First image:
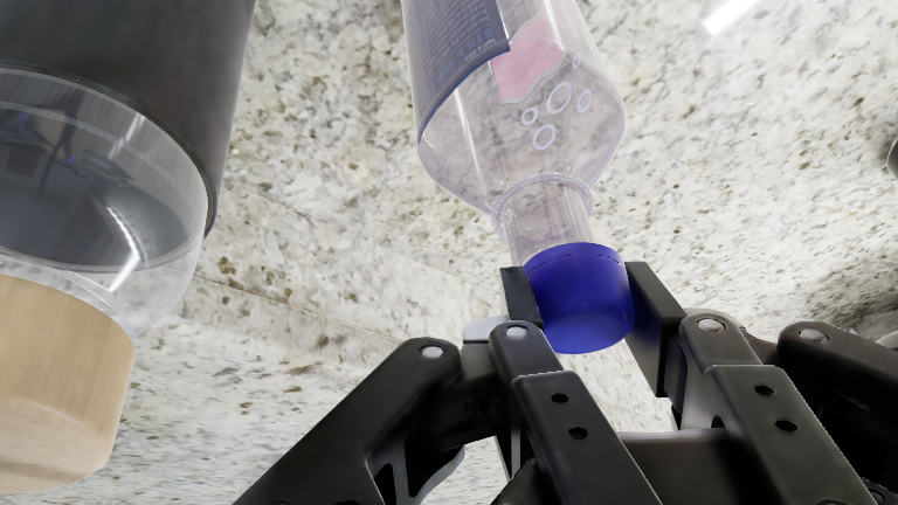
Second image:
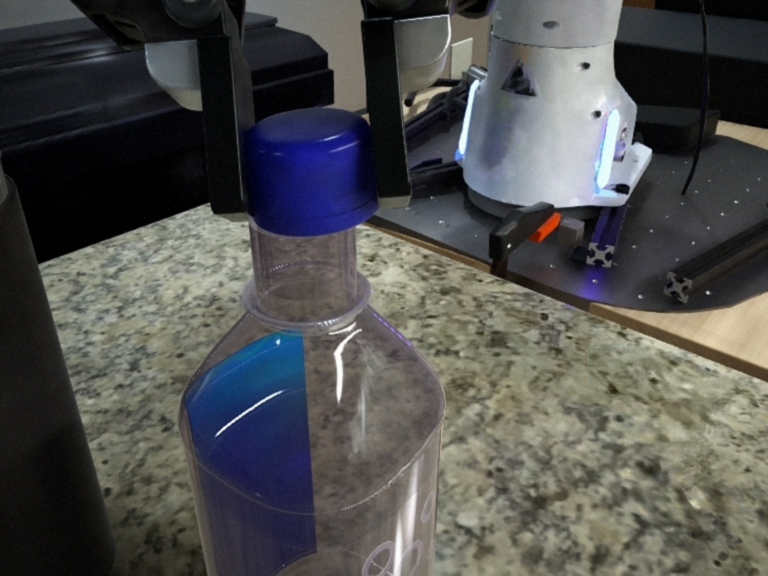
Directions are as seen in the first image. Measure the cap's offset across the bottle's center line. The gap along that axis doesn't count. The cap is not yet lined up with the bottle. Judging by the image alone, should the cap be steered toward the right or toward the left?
Toward the left

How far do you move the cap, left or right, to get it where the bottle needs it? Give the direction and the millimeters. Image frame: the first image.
3.2 mm left

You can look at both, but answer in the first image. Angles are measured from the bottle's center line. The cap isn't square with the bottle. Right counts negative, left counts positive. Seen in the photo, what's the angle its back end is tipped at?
5°

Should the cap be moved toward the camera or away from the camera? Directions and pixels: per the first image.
toward the camera

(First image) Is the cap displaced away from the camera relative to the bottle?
Yes
